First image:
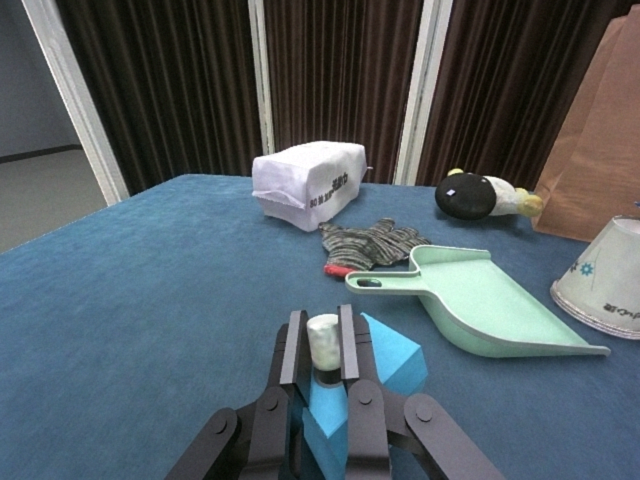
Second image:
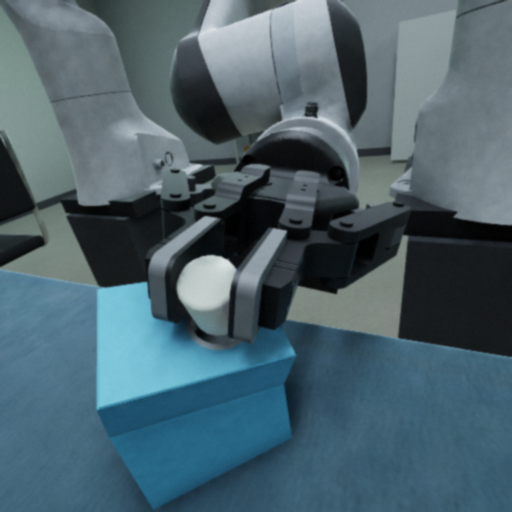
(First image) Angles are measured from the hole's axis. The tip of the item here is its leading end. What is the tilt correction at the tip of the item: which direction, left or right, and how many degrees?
Right, 13.8°

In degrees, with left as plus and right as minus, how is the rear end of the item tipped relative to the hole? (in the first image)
-13.8°

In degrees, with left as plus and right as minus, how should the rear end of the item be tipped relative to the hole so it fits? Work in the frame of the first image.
+13.8°

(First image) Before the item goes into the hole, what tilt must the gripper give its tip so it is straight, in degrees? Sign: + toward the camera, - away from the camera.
-15.8°
